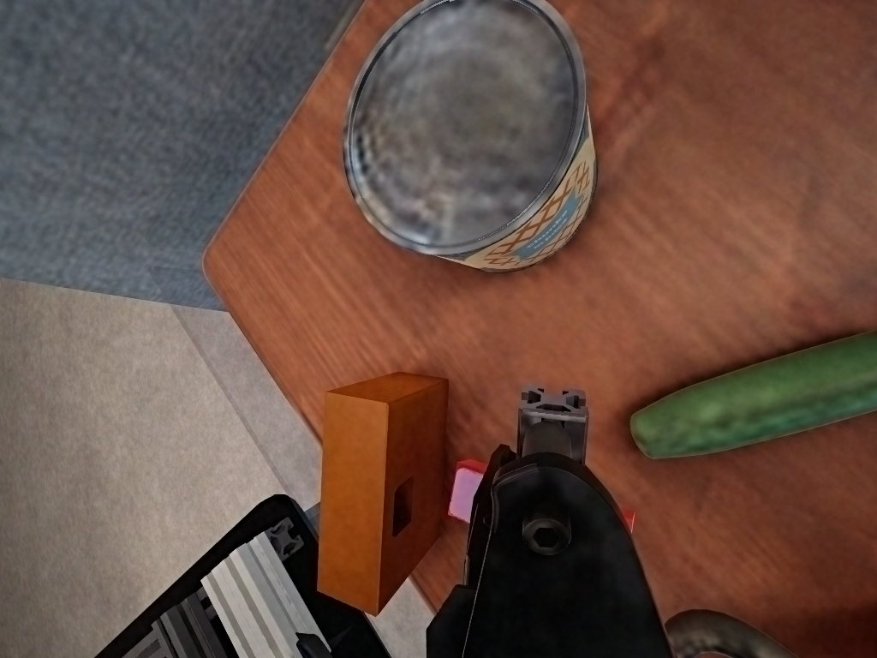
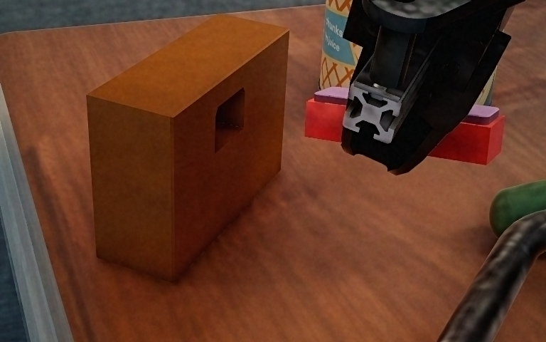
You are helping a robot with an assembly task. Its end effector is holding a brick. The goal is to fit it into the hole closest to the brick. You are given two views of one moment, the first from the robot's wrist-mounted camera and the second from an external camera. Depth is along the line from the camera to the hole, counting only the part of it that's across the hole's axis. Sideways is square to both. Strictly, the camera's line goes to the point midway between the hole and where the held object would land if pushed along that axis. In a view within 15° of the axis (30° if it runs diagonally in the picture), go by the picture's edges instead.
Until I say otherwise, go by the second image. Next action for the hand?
Tilt the brick's back end 5° toward the bottom of the picture and 5° to the far side, pivoting on its leading end. Twist it 13° counterclockwise, as seen from its back end. Move the brick 7.9 mm toward the bottom of the picture and 10.1 mm to the near side. Then guide it straight in.
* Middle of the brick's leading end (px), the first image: (458, 486)
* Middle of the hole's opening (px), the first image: (403, 505)
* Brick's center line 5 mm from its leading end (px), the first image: (472, 491)
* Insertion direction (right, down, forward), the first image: [-0.91, -0.08, 0.40]
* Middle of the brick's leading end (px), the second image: (317, 110)
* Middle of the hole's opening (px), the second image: (230, 119)
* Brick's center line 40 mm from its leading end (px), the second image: (465, 131)
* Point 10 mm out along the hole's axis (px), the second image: (264, 128)
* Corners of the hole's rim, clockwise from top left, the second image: (215, 109), (245, 85), (243, 128), (214, 154)
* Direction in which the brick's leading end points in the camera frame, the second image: [-0.89, -0.16, 0.42]
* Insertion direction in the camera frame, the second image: [-0.91, -0.25, 0.34]
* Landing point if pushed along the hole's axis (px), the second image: (251, 94)
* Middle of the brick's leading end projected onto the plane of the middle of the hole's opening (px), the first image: (402, 471)
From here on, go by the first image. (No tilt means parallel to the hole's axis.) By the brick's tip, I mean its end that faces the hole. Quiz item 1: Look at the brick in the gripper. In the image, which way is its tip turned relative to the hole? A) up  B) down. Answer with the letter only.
A
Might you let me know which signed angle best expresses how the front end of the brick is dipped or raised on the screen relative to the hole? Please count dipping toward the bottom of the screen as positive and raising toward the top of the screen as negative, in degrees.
-5°
